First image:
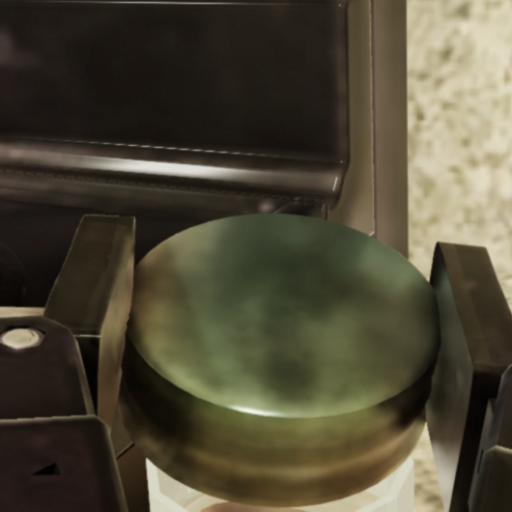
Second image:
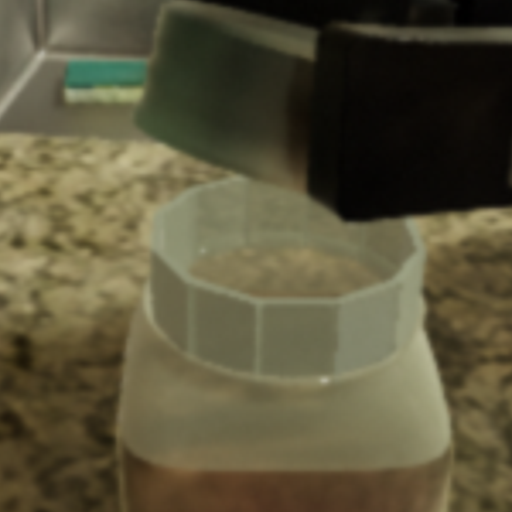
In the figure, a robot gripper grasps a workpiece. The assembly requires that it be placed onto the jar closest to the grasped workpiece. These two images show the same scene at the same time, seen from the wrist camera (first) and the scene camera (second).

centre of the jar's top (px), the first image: [277, 460]
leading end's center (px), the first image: [272, 387]
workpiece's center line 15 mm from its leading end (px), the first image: [281, 305]
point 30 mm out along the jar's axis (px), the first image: [268, 266]
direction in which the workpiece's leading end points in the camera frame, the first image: [-0.07, 0.82, 0.56]
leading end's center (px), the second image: [292, 157]
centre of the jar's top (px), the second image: [287, 232]
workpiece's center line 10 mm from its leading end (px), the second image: [311, 86]
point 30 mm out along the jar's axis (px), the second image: [300, 26]
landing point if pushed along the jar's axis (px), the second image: [288, 233]
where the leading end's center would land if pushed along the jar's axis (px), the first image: [276, 460]
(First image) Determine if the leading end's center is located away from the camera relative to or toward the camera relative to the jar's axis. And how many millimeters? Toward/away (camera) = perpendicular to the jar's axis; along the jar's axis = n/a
0 mm
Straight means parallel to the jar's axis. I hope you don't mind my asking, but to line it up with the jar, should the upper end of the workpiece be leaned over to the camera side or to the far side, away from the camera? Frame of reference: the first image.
Far side
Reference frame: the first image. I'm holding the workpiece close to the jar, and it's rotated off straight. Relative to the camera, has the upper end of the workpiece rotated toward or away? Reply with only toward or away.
toward
